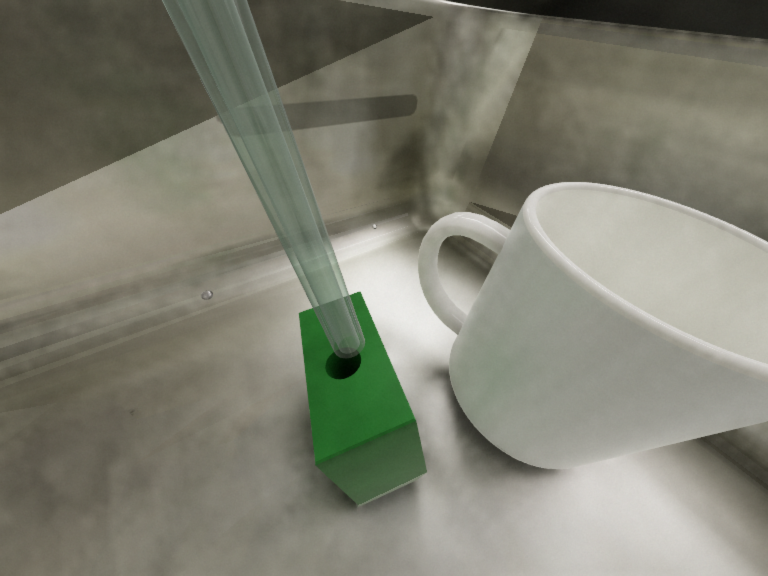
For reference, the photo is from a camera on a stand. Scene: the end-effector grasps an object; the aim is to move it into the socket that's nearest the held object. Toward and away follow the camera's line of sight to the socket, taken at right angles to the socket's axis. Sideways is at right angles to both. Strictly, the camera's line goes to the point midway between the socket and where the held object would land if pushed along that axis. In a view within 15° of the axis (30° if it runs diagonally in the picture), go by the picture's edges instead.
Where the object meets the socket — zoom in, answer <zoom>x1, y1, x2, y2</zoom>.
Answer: <zoom>270, 240, 430, 400</zoom>
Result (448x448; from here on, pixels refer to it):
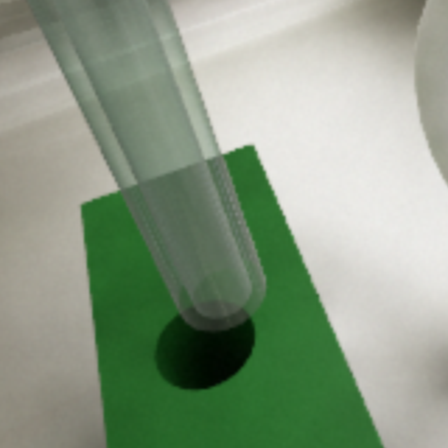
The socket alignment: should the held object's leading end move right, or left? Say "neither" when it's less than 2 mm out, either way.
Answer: Left
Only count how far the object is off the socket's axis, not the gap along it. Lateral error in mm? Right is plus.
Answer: 4 mm
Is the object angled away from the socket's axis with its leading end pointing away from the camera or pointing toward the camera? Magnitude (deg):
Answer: 0°
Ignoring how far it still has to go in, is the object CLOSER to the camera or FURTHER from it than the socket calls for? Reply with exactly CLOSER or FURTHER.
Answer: FURTHER
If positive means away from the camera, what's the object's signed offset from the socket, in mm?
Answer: +2 mm
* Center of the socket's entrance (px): [205, 343]
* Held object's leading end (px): [222, 292]
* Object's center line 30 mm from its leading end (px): [130, 71]
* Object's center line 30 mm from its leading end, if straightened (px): [130, 72]
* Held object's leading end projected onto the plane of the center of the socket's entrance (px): [230, 313]
